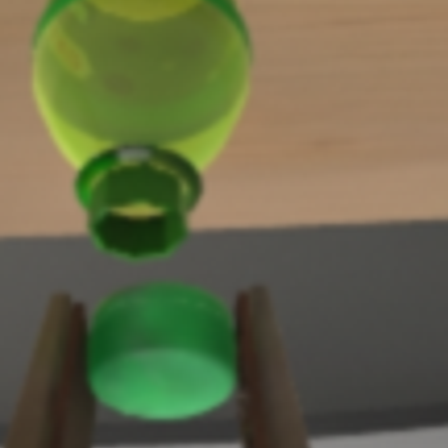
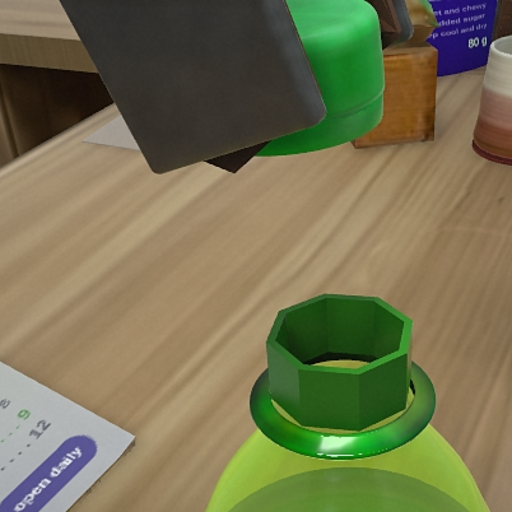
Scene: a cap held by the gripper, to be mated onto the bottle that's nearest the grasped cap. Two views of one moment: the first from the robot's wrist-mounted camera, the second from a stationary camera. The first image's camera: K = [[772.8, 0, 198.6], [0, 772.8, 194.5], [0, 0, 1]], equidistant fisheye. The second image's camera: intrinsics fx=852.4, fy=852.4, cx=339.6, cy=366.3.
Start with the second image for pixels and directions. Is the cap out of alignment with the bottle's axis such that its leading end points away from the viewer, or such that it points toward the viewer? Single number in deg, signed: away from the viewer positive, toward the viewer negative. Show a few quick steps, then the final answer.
If it were straight, the cap would be seen about 71° from end-on
It's seen about 72° from end-on
Its rear end leans 72 - 71 = 1° away from the viewer, so its leading end points toward the viewer
Final answer: -1
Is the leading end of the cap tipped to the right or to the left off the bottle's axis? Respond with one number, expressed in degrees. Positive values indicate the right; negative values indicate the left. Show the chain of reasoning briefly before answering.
Leading end at [287, 120]
10 mm back along its center line: [279, 52]
If it were straight, that would be at [283, 52]
The difference has a component of 4.1 px to the left
At about 6.91 px/mm, that's 4.1 / 6.91 = 0.6 mm
Its rear end leans asin(0.6 / 10) = 3° that way, so its leading end points to the right
Final answer: 3
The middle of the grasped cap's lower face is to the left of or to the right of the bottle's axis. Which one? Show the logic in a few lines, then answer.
Leading end at [287, 120], bottle at [340, 330]
Gap along the axis ≈ 32.1 mm
Pushed straight on, it lands at [298, 302]
Its miss has a component of 41.4 px to the left
Scale that way ≈ 5.92 px/mm
Offset = 41.4 / 5.92 = 7.0 mm
Final answer: Left
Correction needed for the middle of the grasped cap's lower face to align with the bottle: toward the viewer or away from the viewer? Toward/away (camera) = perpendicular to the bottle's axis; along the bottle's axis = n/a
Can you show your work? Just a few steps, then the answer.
The second image: leading end at [287, 120], bottle at [340, 330]
The first image: leading end at [162, 324], bottle at [138, 231]
Let g be the gap along the axis, d the offset away from the second image's camera, and s the offset to the right in the second image
s ≈ -7.0 mm
In the second image it looks 32.1 mm out along the axis: 0.84 g + 0.55 d + 0.02 s = 32.1
In the first image it looks 5.2 mm across the axis (right is positive): 0.88 d + 0.47 s = 5.2
Solving: g = 32.1 mm, d = 9.6 mm
Final answer: Toward
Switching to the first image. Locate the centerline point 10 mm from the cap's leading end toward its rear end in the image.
[162, 365]
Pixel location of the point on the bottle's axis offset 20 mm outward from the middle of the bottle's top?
[137, 301]
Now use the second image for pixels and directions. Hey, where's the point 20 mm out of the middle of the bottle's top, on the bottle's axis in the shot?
[337, 219]
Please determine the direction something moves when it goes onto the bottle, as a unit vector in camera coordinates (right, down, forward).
[0.02, 0.81, 0.58]
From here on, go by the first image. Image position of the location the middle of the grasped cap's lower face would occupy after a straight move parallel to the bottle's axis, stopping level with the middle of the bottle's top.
[161, 204]
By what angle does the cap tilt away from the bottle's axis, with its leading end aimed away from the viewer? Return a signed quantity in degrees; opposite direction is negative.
3
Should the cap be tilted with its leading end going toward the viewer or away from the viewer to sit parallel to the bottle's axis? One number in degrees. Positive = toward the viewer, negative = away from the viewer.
3
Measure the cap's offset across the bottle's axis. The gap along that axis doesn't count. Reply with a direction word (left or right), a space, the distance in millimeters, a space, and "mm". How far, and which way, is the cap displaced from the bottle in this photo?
right 5.4 mm
